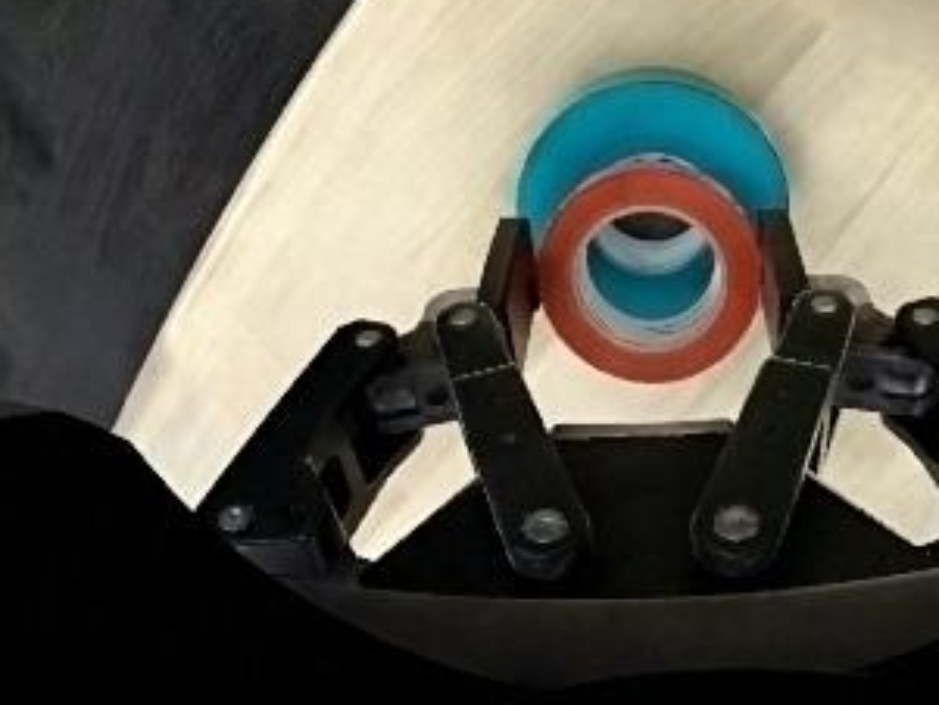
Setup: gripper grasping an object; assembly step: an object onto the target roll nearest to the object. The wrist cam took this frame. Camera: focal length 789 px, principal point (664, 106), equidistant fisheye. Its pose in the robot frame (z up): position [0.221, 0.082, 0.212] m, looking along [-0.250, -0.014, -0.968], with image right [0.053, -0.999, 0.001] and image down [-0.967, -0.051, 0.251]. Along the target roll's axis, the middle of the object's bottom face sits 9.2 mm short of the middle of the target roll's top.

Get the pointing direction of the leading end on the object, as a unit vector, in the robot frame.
[-0.21, -0.02, -0.98]
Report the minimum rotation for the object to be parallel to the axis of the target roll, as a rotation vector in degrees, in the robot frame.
[1, -12, 0]
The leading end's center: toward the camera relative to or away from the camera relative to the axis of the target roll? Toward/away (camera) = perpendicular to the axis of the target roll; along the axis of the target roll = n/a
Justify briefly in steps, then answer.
Leading end at (650, 259), target roll at (652, 216)
Gap along the axis ≈ 9.2 mm
Pushed straight on, it lands at (651, 244)
Its miss has a component of 28.2 px away from the camera
Scale that way ≈ 3.46 px/mm
Offset = 28.2 / 3.46 = 8.2 mm
So: away
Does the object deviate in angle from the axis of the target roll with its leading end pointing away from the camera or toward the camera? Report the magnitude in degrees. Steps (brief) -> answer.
Leading end at (650, 259)
10 mm back along its center line: (649, 269)
If it were straight, that would be at (650, 277)
The difference has a component of 7.7 px toward the camera
At about 3.66 px/mm, that's 7.7 / 3.66 = 2.1 mm
Its tail end leans asin(2.1 / 10) = 12° that way, so its leading end points away from the camera
So: 12° away
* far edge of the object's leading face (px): (647, 356)
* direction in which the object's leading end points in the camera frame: [0.00, -0.04, 1.00]
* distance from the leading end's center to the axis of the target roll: 8.2 mm
